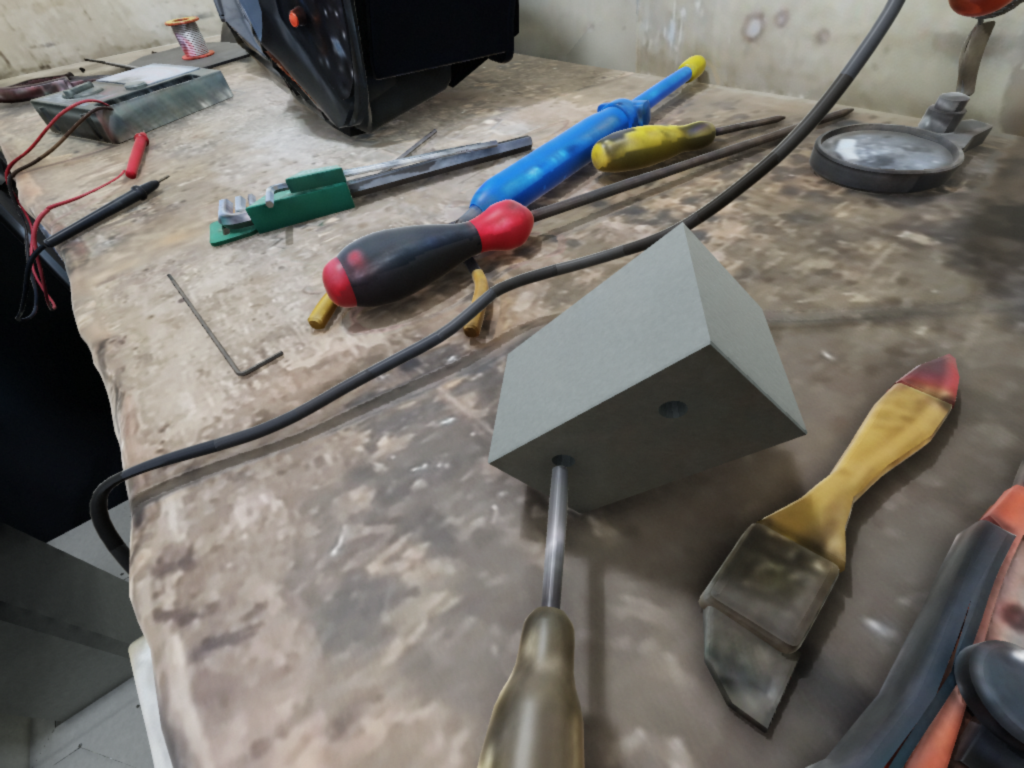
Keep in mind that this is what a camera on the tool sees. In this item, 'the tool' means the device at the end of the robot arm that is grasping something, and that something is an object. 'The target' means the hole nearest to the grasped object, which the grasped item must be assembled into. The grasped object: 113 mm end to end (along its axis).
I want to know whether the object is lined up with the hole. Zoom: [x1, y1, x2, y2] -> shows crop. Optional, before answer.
[480, 410, 660, 590]
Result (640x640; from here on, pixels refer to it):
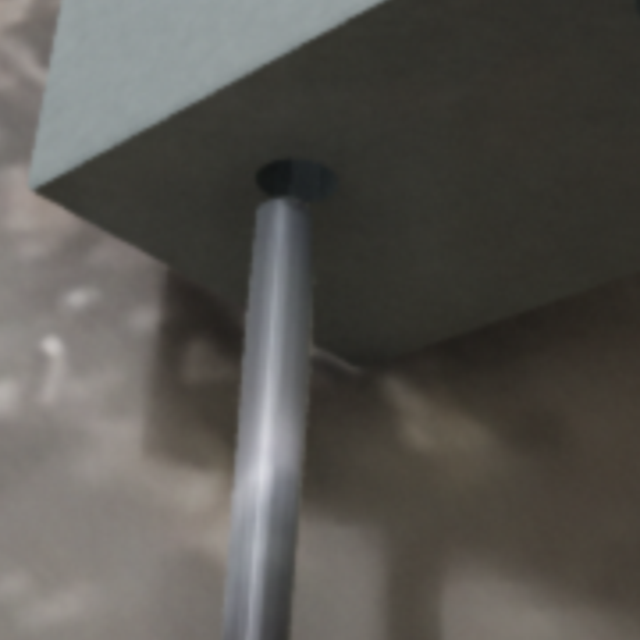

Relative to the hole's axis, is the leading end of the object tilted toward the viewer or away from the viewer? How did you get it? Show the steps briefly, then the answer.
If it were straight, the object would be seen about 59° from end-on
It's seen about 55° from end-on
Its back end leans 59 - 55 = 4° toward the viewer, so its leading end points away from the viewer
Answer: Away

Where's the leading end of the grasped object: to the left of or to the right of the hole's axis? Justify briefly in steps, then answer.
Leading end at [286, 206], hole at [296, 180]
Gap along the axis ≈ 2.7 mm
Pushed straight in, it lands at [288, 176]
Its miss has a component of 8.9 px to the left
Scale that way ≈ 12.88 px/mm
Offset = 8.9 / 12.88 = 0.7 mm
Answer: Left

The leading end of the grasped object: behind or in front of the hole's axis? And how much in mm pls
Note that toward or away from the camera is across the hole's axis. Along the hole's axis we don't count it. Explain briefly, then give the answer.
Leading end at [286, 206], hole at [296, 180]
Gap along the axis ≈ 2.7 mm
Pushed straight in, it lands at [288, 176]
Its miss has a component of 3.8 px toward the viewer
Scale that way ≈ 6.88 px/mm
Offset = 3.8 / 6.88 = 0.6 mm
Answer: 0.6 mm in front

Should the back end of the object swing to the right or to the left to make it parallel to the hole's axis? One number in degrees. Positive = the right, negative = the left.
0

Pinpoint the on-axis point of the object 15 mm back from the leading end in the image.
[275, 382]

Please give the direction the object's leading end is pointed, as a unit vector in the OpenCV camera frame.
[0.12, -0.70, 0.71]

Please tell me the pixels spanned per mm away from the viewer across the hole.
6.9

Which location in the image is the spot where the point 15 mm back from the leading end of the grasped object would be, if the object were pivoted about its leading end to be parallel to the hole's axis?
[274, 389]

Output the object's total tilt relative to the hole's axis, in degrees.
4
